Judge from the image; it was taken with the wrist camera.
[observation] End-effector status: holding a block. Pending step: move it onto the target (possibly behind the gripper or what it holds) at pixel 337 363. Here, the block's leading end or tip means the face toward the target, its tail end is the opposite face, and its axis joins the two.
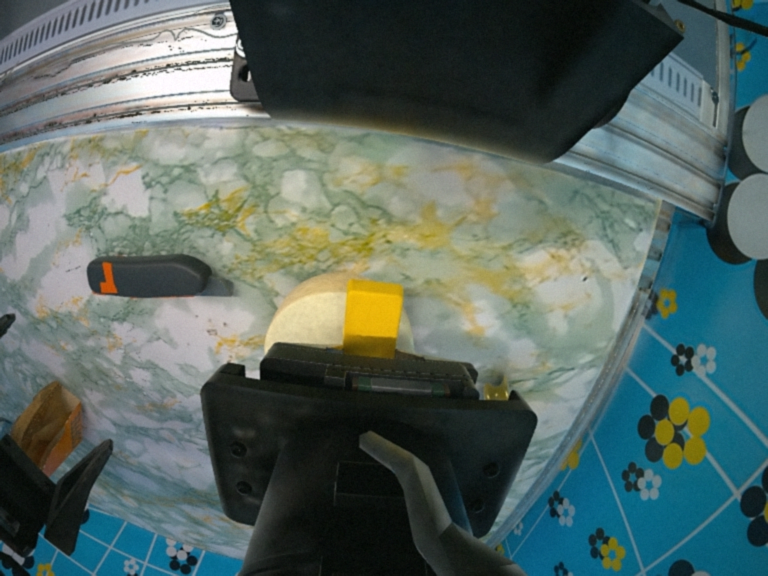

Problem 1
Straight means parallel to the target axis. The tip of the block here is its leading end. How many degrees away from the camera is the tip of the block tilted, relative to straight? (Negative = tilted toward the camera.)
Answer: 3°

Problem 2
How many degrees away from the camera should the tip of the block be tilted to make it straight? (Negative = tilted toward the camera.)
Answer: -3°

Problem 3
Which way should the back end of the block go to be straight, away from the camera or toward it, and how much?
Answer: Away from the camera, 3 degrees.

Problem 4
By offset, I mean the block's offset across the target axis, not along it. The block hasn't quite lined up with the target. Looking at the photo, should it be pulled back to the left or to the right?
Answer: It should be pulled back to the left.

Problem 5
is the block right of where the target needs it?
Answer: yes

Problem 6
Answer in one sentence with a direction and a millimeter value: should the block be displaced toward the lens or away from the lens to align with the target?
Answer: It should be displaced 19 mm away from the lens.

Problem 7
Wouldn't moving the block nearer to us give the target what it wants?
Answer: No

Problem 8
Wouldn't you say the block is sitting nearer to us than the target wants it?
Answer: Yes
